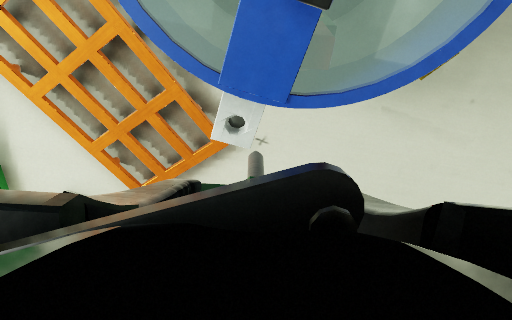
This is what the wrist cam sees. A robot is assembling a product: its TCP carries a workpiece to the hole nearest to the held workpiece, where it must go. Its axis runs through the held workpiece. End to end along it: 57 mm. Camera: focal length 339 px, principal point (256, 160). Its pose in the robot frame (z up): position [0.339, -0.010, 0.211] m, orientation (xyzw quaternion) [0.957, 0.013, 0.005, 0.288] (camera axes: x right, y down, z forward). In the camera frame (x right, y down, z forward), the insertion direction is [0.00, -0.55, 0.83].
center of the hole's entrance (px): (236, 124)
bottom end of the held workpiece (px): (255, 152)
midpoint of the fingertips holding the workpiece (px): (256, 216)
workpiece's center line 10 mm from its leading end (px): (255, 165)
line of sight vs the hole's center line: 28°
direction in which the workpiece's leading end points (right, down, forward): [0.00, -0.48, 0.88]
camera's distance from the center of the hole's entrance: 14.4 cm
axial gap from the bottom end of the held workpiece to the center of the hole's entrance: 13 mm
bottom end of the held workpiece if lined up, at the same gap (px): (235, 140)
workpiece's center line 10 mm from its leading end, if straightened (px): (255, 167)
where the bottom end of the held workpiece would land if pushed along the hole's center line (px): (255, 136)

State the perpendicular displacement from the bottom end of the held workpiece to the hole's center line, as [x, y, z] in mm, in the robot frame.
[-8.1, 5.4, 0.0]

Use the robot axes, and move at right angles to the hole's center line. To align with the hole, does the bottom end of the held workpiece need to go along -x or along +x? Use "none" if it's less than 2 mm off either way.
-x

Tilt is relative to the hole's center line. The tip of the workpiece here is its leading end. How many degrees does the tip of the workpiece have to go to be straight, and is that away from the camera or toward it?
5°, toward the camera

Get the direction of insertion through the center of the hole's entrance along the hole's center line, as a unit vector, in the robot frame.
[0.00, 0.00, -1.00]

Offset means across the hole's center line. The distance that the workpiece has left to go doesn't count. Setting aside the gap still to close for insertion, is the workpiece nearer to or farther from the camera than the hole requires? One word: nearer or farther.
farther

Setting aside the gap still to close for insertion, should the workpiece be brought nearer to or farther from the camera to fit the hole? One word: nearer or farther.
nearer
